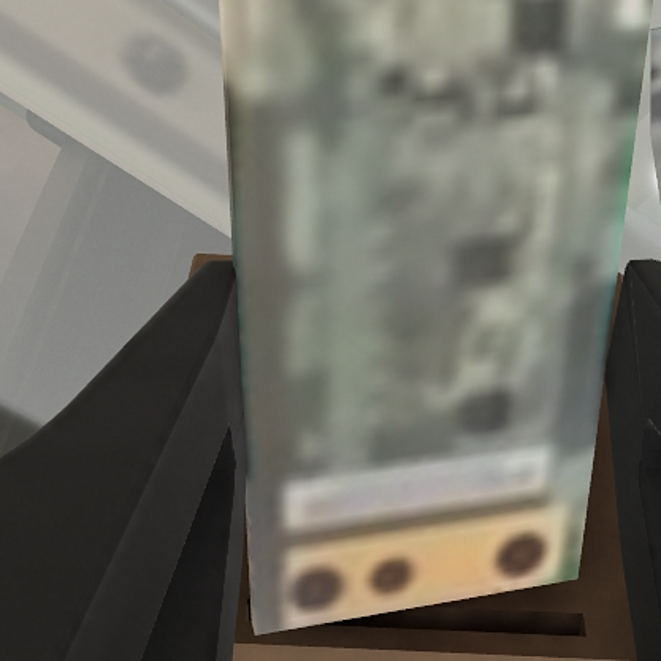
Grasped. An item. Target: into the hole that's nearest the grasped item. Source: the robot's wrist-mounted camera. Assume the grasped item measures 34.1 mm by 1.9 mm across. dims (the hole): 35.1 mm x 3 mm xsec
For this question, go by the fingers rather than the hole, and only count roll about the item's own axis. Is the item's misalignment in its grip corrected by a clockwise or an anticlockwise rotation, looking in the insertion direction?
Clockwise

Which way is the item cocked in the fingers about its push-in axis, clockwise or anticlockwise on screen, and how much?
anticlockwise, 14°

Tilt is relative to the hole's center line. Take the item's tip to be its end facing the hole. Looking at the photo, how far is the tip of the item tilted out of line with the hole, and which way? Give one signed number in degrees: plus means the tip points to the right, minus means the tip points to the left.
2°

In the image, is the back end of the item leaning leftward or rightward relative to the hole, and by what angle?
Leftward, 2°

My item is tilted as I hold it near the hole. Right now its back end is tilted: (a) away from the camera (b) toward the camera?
a

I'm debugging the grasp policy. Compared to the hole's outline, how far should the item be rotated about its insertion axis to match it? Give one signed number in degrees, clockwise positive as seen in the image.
17°
